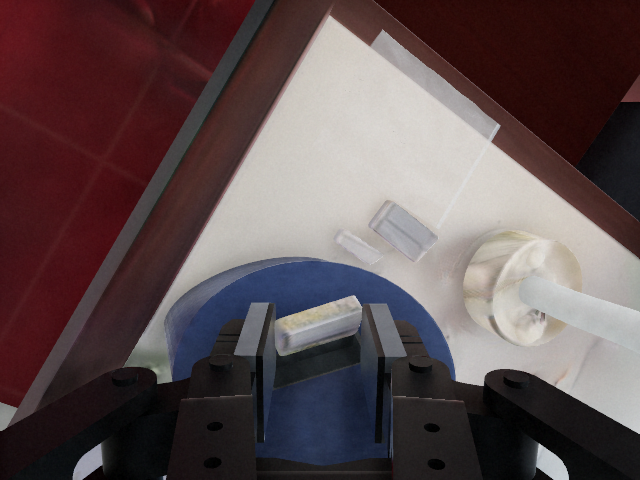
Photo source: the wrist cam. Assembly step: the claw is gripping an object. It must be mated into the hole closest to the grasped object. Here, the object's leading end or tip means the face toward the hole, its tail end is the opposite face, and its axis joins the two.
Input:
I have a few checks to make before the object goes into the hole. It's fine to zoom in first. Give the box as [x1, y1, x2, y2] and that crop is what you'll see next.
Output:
[220, 230, 410, 420]
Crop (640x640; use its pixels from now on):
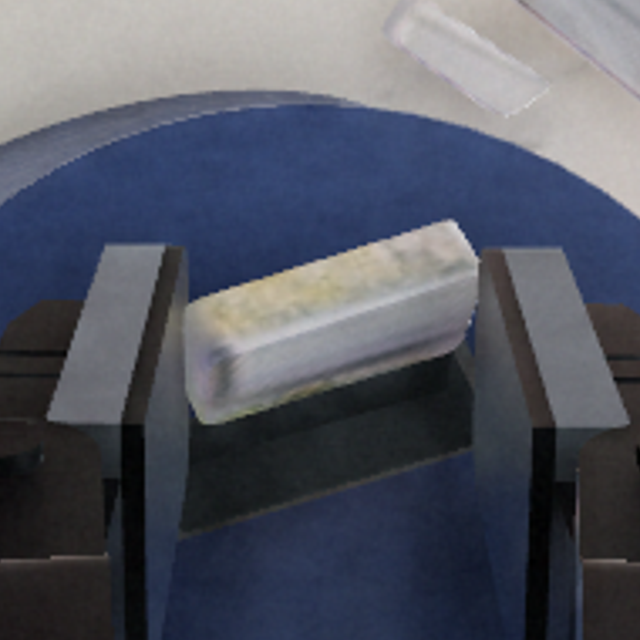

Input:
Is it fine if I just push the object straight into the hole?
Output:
No. Roll the object 3.1 deg clockwise, as seen from its tail end. Then push it straight in.

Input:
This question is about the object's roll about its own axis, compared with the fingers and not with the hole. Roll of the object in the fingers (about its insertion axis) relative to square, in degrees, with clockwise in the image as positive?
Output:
-23.5°

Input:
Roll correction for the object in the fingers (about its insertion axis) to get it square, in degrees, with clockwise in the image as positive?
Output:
23.5°

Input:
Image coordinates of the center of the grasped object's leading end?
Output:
(325, 366)

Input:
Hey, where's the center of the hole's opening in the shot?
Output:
(321, 437)

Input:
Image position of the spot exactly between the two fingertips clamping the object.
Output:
(332, 385)

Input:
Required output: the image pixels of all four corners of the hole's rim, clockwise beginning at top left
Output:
(143, 437), (451, 348), (497, 437), (178, 535)

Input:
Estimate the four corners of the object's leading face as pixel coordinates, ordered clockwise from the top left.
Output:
(182, 383), (435, 300), (465, 350), (207, 438)

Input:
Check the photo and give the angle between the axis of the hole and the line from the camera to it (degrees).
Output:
34.0 deg

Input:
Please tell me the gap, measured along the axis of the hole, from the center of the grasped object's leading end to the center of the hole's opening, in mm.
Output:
11 mm

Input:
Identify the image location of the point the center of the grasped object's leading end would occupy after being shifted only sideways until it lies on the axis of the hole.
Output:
(325, 367)

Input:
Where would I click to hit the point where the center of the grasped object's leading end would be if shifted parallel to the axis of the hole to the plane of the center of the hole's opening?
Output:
(321, 436)

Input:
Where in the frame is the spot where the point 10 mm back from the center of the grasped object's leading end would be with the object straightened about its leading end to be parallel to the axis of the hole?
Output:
(330, 296)

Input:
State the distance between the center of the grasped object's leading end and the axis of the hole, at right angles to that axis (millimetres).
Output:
0 mm
